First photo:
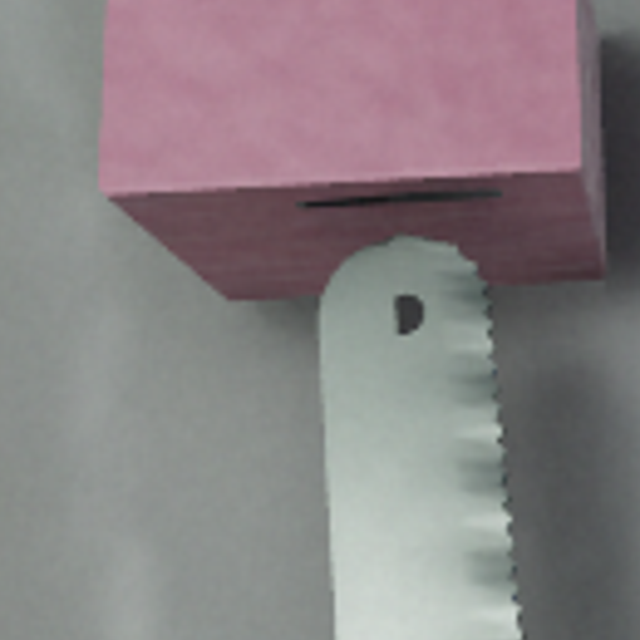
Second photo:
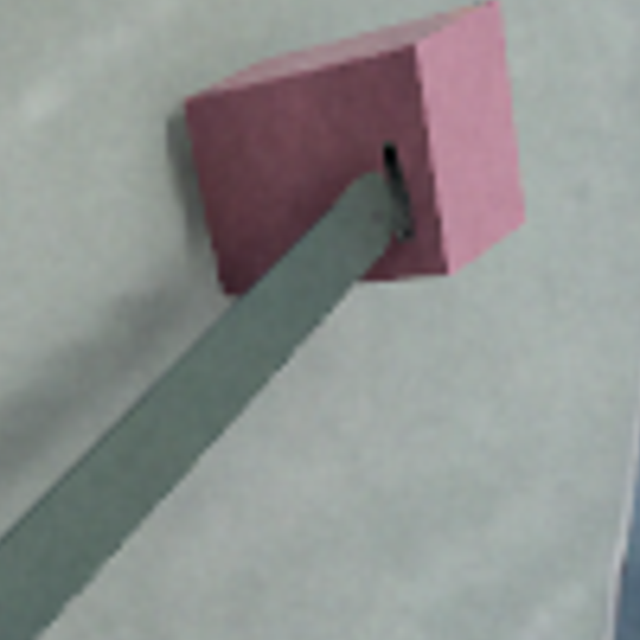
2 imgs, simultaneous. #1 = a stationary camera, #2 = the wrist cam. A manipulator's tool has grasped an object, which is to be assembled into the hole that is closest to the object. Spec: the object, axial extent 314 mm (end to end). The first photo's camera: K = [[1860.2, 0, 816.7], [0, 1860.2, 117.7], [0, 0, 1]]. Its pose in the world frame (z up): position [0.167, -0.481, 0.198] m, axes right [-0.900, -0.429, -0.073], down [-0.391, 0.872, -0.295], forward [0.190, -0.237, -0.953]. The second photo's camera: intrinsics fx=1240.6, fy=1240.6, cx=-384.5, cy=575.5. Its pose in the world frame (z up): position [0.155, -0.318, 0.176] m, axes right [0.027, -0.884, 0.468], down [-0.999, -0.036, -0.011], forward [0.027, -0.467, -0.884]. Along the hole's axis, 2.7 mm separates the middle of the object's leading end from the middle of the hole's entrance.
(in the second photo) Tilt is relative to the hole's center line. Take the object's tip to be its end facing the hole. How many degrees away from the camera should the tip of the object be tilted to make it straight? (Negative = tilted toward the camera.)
-4°
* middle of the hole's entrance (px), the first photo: (398,198)
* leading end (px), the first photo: (399,235)
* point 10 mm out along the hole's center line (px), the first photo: (399,338)
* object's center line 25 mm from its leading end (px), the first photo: (427,595)
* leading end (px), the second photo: (389,198)
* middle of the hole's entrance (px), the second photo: (399,191)
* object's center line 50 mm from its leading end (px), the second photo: (233,363)
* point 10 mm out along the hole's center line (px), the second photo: (361,215)
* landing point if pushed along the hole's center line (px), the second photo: (399,191)
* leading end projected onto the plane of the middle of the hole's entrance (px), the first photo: (399,197)
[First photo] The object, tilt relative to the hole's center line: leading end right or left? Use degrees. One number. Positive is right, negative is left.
-4
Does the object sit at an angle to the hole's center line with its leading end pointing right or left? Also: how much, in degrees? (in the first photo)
left, 4°
